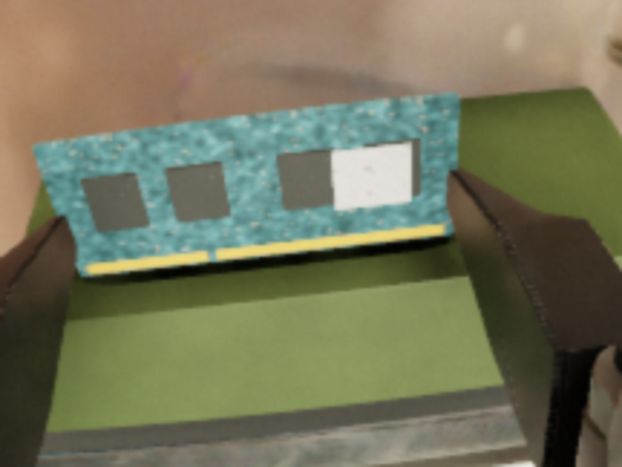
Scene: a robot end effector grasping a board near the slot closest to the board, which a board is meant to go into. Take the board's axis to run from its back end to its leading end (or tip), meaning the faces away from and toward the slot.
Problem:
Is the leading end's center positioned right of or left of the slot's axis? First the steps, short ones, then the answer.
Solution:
Leading end at (264, 254), slot at (270, 259)
Gap along the axis ≈ 1.7 mm
Pushed straight in, it lands at (265, 261)
Its miss has a component of 4.6 px left
Scale that way ≈ 5.59 px/mm
Offset = 4.6 / 5.59 = 0.8 mm
Final answer: left

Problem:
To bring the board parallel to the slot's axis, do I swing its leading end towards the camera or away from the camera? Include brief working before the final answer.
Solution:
Leading end at (264, 254)
20 mm back along its center line: (250, 167)
If it were straight, that would be at (249, 160)
The difference has a component of 6.1 px towards the camera
At about 3.43 px/mm, that's 6.1 / 3.43 = 1.8 mm
Its back end leans asin(1.8 / 20) = 5° that way, so its leading end points away from the camera
Final answer: towards

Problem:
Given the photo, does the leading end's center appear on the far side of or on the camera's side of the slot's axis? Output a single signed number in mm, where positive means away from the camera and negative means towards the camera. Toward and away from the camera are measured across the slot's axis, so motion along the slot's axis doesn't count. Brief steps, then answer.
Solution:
Leading end at (264, 254), slot at (270, 259)
Gap along the axis ≈ 1.7 mm
Pushed straight in, it lands at (265, 261)
Its miss has a component of 1.0 px towards the camera
Scale that way ≈ 3.63 px/mm
Offset = 1.0 / 3.63 = 0.3 mm
Final answer: -0.3

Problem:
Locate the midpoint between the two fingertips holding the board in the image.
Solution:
(256, 199)

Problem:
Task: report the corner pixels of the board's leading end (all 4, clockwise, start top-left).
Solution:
(81, 272), (452, 230), (453, 234), (80, 276)

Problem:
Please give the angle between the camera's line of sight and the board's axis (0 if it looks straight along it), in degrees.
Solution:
45

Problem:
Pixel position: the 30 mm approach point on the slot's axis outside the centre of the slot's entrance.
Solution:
(248, 115)

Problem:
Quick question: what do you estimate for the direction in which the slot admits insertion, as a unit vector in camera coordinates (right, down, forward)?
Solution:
[0.12, 0.77, 0.63]

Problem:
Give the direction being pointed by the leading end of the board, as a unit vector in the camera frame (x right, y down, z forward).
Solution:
[0.12, 0.71, 0.69]

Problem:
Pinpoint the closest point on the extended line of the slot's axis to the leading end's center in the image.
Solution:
(269, 252)

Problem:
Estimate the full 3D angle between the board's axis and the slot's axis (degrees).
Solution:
5
